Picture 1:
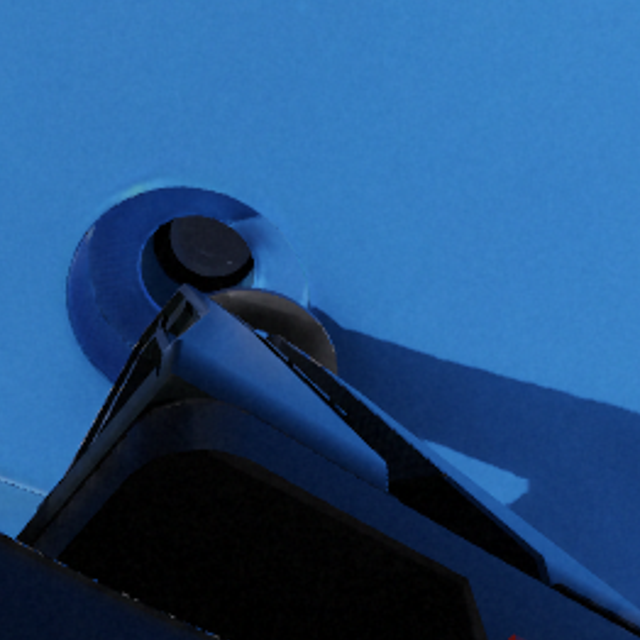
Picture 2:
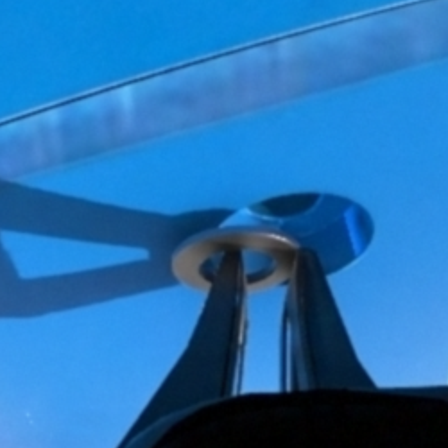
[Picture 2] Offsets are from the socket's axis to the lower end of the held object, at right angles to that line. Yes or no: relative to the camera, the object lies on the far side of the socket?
No
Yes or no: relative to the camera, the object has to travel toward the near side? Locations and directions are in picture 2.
No
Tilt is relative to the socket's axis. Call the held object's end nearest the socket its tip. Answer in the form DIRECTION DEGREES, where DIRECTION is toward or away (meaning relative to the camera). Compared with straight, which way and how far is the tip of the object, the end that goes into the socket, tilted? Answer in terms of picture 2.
toward 3
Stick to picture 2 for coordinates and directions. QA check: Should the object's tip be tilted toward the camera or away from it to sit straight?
The tip should be tilted 3° away from the camera.
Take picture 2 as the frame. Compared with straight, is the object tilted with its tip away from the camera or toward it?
It's tilted with its tip toward the camera.
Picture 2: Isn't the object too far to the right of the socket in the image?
No
